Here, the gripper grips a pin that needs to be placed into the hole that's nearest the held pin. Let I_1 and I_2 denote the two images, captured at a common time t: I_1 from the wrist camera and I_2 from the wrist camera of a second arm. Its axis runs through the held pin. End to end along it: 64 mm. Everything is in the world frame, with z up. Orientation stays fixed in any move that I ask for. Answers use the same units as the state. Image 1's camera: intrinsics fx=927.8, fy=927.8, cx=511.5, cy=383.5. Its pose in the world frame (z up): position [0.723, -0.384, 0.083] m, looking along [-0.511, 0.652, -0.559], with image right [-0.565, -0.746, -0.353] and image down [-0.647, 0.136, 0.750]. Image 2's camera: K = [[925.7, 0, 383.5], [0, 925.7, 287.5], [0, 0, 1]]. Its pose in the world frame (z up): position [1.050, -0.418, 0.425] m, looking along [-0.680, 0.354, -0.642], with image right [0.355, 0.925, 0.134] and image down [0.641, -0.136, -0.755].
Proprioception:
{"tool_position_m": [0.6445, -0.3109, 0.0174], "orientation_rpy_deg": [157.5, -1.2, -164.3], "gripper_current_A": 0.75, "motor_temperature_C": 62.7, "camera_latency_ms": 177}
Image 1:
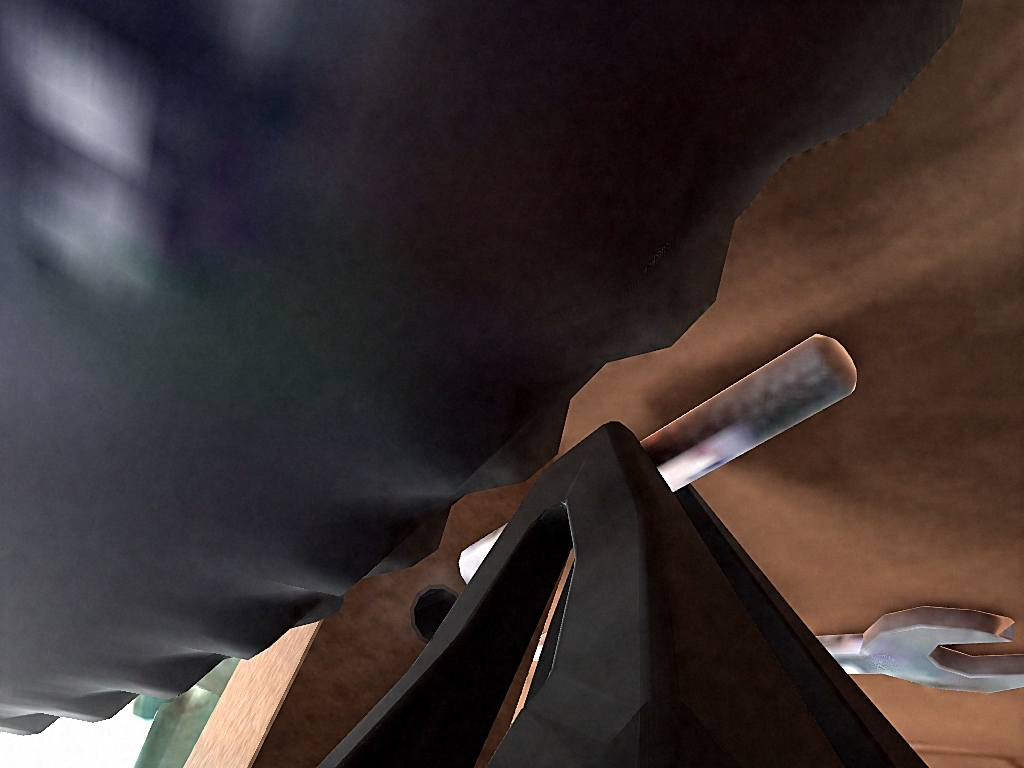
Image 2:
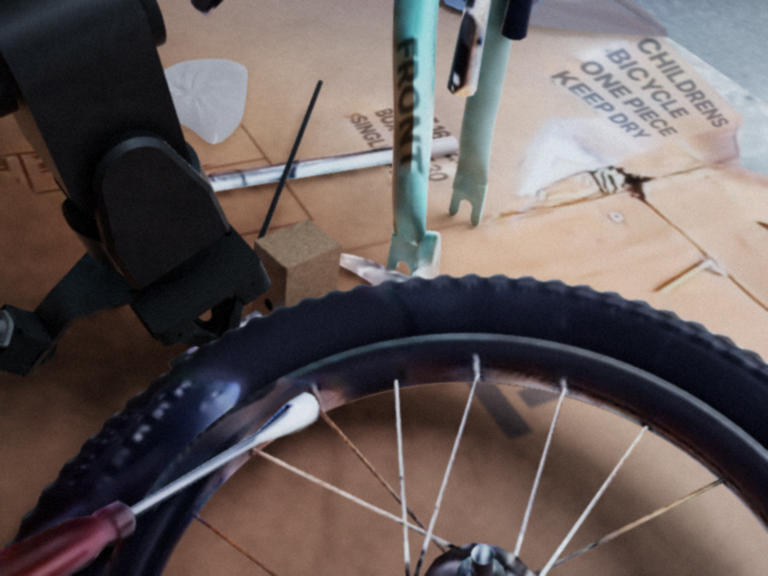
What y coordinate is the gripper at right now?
-0.3109 m
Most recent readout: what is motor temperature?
62.7 C
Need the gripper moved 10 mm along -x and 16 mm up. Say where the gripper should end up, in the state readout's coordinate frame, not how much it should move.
[0.6345, -0.3109, 0.0334]
